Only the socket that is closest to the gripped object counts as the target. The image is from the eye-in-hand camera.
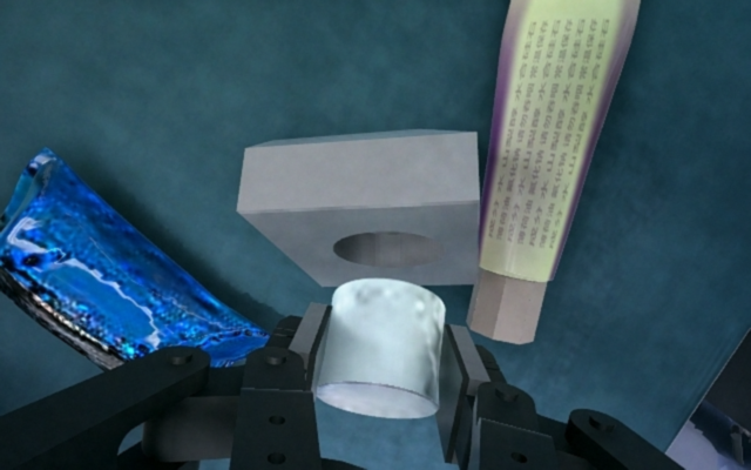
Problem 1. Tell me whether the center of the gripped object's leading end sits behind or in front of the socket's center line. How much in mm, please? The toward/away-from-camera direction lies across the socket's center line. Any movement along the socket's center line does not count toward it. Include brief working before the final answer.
Leading end at (388, 304), socket at (389, 251)
Gap along the axis ≈ 17.1 mm
Pushed straight in, it lands at (389, 251)
Its miss has a component of 0.4 px toward the viewer
Scale that way ≈ 0.99 px/mm
Offset = 0.4 / 0.99 = 0.4 mm
=> 0.4 mm in front

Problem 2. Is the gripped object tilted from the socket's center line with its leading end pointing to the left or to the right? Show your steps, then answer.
Leading end at (388, 304)
20 mm back along its center line: (380, 367)
If it were straight, that would be at (387, 371)
The difference has a component of 6.4 px to the left
At about 3.46 px/mm, that's 6.4 / 3.46 = 1.8 mm
Its tail end leans asin(1.8 / 20) = 5° that way, so its leading end points to the right
=> right

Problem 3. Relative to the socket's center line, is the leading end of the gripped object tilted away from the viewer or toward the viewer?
away
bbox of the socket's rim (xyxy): [332, 231, 445, 267]
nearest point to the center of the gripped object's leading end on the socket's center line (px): (387, 304)
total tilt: 14°
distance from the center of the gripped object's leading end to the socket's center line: 0.5 mm
